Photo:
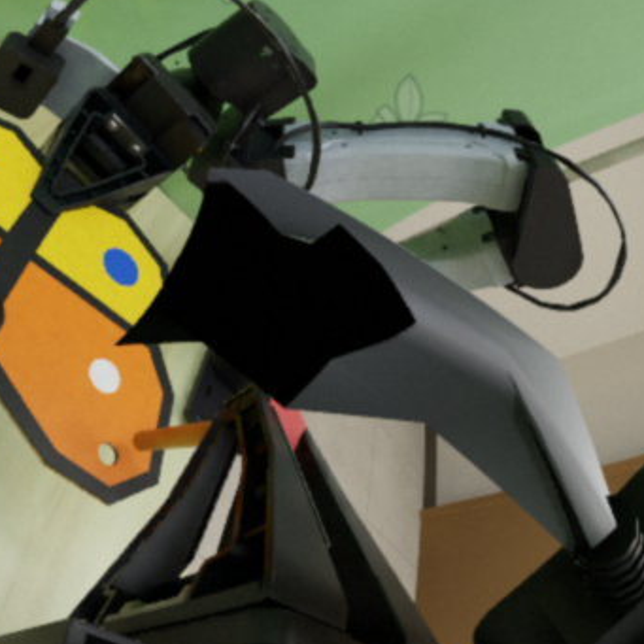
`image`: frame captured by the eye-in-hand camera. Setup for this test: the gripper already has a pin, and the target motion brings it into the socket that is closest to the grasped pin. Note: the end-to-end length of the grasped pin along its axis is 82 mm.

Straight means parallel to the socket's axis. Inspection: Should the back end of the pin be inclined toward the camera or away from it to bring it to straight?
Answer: The back end should be inclined 13.5° away from the camera.

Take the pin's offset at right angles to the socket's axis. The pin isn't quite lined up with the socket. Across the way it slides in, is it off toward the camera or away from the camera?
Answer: away

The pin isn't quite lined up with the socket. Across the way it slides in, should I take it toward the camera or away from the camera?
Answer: toward

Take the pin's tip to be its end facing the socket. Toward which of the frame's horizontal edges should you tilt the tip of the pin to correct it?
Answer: Toward the bottom edge

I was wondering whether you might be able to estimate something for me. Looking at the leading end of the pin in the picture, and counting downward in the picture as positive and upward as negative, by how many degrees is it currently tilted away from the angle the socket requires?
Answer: -7.8°
